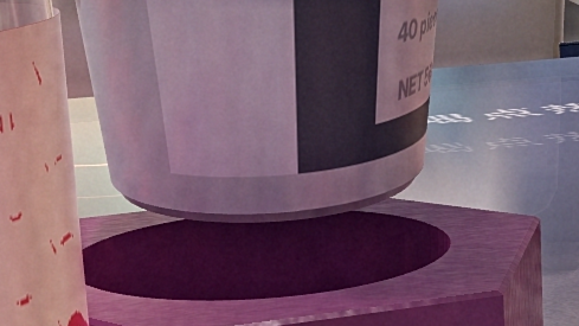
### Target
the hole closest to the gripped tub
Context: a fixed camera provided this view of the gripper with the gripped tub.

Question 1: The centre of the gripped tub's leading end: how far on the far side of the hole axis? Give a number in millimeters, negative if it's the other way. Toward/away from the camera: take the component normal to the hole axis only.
11.4
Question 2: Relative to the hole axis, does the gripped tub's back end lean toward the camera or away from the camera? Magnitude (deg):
6 degrees toward
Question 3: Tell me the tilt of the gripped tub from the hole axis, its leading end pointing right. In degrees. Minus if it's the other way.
-1
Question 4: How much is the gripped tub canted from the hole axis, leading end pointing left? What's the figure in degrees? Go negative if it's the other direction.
1
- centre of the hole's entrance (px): (259, 250)
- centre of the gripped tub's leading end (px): (267, 176)
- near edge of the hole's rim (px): (261, 298)
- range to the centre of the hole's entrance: 26.4 cm
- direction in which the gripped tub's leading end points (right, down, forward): [0.05, 0.94, 0.32]
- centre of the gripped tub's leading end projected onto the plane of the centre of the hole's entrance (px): (271, 233)
